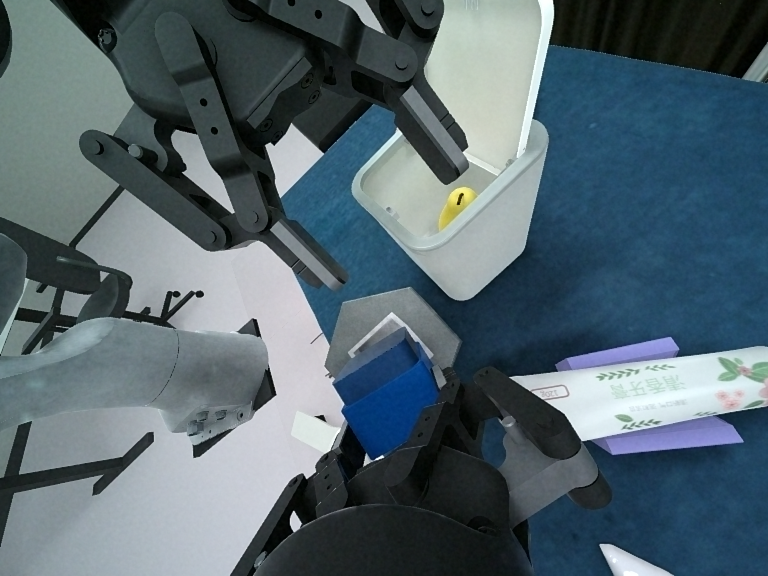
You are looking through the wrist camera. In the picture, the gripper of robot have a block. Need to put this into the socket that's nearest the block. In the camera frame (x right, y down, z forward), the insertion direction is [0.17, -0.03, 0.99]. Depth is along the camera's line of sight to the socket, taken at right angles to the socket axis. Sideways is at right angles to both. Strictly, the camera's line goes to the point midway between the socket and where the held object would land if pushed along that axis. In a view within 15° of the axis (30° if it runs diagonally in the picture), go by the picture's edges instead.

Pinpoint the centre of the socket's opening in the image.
[388, 354]

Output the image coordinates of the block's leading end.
[393, 369]

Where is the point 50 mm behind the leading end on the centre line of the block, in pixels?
[390, 392]

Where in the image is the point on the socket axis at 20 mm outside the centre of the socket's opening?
[386, 359]

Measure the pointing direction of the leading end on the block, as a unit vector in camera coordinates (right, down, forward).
[0.08, -0.01, 1.00]

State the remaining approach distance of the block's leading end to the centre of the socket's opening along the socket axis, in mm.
Unclear from this far: roughly 41 to 72 mm. A closer look would settle it.

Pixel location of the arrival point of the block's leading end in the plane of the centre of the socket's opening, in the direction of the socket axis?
[400, 349]

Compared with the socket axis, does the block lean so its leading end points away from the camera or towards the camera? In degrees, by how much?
away, 2.8°

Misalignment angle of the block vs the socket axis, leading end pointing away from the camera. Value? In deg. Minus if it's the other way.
+2.8

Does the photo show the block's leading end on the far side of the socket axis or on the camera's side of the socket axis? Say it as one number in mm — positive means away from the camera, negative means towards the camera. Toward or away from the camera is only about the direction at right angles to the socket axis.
-11

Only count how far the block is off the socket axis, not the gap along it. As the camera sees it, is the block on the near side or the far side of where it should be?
the near side

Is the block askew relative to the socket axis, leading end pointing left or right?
left

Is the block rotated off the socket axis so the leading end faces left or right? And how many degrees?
left, 4.2°

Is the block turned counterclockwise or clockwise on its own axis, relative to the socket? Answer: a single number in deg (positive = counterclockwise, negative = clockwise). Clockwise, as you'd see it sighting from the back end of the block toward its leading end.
-10.2

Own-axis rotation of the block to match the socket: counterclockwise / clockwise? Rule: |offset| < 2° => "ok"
counterclockwise
